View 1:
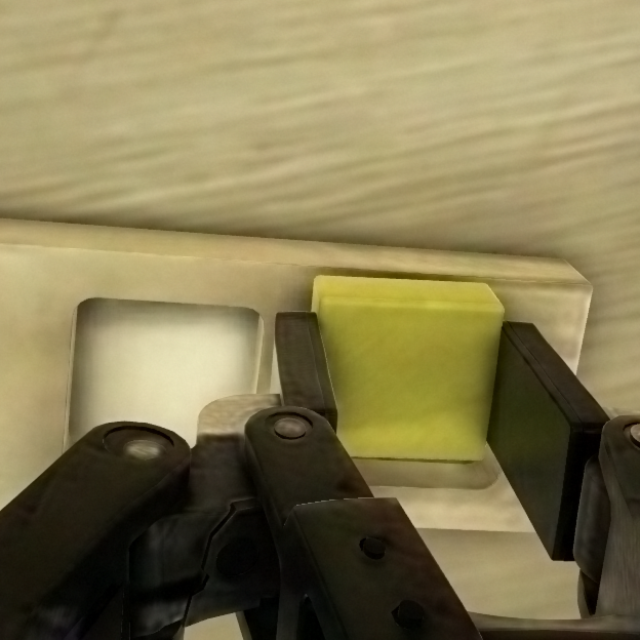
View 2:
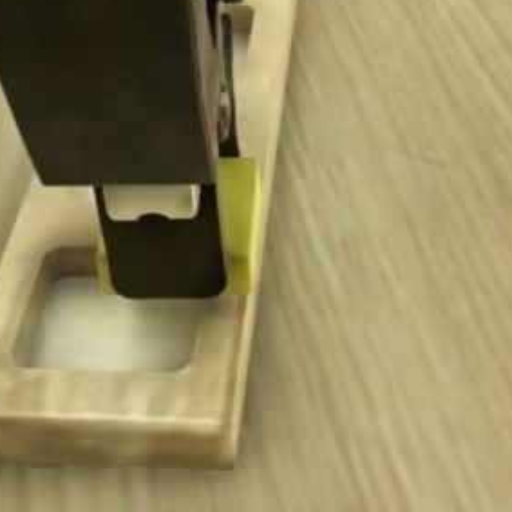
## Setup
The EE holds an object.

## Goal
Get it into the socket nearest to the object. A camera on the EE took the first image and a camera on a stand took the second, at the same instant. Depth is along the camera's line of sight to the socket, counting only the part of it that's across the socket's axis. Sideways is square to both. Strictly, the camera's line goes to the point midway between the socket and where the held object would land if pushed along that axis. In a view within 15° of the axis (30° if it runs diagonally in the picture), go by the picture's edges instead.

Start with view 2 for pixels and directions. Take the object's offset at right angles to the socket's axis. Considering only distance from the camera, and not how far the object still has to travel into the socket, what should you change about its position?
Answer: Move it closer to the camera
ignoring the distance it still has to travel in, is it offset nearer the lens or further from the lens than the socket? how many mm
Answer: further from the lens, 6 mm
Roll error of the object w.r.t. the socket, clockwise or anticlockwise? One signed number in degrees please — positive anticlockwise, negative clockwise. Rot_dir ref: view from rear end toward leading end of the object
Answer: 2
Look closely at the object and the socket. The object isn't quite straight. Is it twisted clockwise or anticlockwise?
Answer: anticlockwise
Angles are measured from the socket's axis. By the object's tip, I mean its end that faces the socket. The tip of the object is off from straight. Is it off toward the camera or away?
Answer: toward
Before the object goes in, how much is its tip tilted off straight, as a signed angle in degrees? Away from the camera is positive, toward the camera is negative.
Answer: -2°
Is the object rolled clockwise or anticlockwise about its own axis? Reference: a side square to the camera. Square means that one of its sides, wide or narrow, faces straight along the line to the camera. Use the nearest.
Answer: Clockwise
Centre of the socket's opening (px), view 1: (424, 404)
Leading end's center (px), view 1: (393, 353)
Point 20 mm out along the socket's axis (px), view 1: (453, 464)
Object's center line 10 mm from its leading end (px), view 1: (404, 380)
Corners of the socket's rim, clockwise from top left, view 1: (346, 312), (527, 324), (497, 491), (323, 484)
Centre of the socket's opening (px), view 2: (113, 305)
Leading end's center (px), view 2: (185, 244)
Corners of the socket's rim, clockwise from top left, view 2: (46, 245), (212, 248), (189, 372), (5, 367)
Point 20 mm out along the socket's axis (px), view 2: (100, 230)
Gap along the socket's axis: 8 mm
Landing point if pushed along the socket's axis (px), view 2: (189, 273)
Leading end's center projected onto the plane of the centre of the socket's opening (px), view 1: (384, 334)
